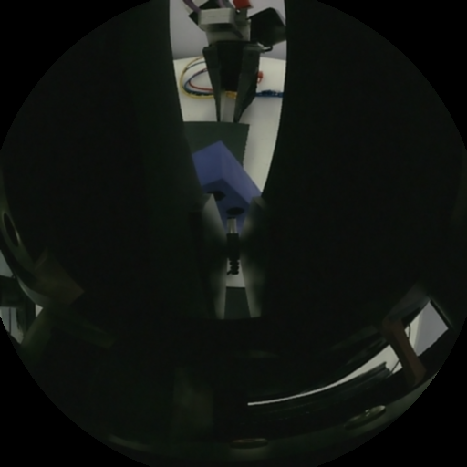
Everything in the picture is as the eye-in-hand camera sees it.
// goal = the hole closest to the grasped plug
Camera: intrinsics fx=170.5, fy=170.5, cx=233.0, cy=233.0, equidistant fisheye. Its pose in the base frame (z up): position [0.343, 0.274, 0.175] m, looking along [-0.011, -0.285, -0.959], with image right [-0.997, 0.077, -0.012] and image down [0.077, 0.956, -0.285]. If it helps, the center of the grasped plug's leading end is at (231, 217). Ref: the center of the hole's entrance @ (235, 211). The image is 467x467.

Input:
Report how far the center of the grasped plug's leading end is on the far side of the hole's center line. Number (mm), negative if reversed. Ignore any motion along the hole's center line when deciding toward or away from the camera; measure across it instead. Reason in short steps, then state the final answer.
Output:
Leading end at (231, 217), hole at (235, 211)
Gap along the axis ≈ 3.5 mm
Pushed straight in, it lands at (230, 212)
Its miss has a component of 0.4 px farther from the camera
Scale that way ≈ 0.64 px/mm
Offset = 0.4 / 0.64 = 0.6 mm
=> 0.6
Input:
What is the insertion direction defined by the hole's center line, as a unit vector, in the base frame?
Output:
[-0.01, -1.00, 0.00]
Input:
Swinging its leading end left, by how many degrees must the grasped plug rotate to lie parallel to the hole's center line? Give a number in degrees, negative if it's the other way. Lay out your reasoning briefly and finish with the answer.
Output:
Leading end at (231, 217)
30 mm back along its center line: (234, 264)
If it were straight, that would be at (234, 265)
The difference has a component of 0.6 px left
At about 1.65 px/mm, that's 0.6 / 1.65 = 0.4 mm
Its rear end leans asin(0.4 / 30) = 1° that way, so its leading end points right
=> 1
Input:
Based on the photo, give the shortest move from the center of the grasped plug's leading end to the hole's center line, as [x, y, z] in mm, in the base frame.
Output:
[-2.9, 0.0, 0.6]
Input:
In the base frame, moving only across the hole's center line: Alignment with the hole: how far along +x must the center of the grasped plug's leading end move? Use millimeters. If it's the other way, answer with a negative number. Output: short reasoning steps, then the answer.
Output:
Move right ≈ 2.9 mm, along [-1.00, 0.01, 0.02]
Move farther from the camera ≈ -0.6 mm, along [-0.02, 0.00, -1.00]
x: 2.9 × -1.0 + -0.6 × -0.02 = -2.9 mm
=> -2.9
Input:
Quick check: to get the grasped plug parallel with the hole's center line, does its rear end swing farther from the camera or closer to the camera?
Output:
Closer
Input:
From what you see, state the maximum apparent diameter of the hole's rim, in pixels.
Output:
19 px
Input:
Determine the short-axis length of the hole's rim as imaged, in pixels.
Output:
8 px
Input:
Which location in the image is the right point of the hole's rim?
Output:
(245, 210)
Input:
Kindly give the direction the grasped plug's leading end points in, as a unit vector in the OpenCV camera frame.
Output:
[-0.06, -1.00, -0.02]
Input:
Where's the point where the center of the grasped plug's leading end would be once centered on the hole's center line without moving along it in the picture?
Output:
(235, 216)
